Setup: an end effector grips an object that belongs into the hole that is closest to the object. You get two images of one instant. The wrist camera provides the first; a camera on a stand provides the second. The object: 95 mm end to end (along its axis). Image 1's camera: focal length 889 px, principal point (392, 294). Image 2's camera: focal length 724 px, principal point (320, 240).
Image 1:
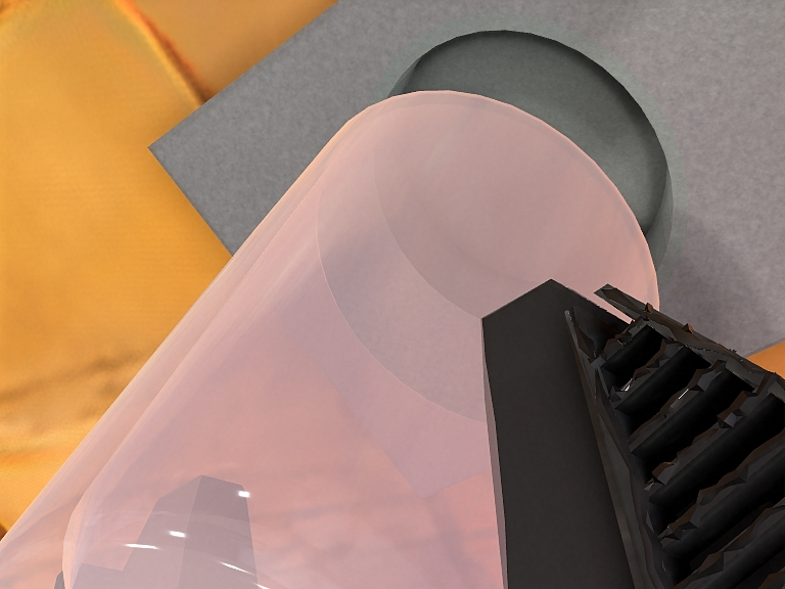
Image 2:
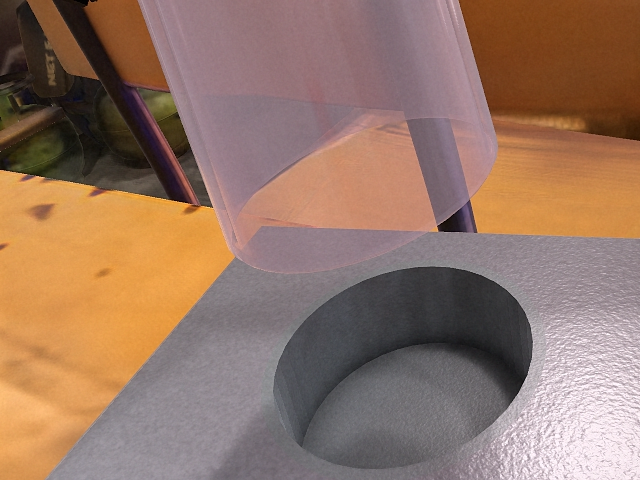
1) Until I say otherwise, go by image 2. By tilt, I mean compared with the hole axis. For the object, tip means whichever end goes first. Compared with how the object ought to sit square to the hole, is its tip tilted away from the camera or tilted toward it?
Toward it
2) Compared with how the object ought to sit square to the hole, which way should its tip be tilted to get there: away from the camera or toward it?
Away from the camera
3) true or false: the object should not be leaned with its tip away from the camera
false
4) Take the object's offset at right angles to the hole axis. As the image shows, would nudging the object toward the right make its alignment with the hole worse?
No
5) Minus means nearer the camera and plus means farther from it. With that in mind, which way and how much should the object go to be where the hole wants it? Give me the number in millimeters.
-2.9 mm
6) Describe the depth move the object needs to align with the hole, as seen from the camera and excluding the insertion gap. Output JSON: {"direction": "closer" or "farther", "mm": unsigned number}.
{"direction": "closer", "mm": 2.9}
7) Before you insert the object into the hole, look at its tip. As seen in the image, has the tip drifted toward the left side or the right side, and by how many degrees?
The right side, 4 degrees
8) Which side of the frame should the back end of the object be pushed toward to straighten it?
Right
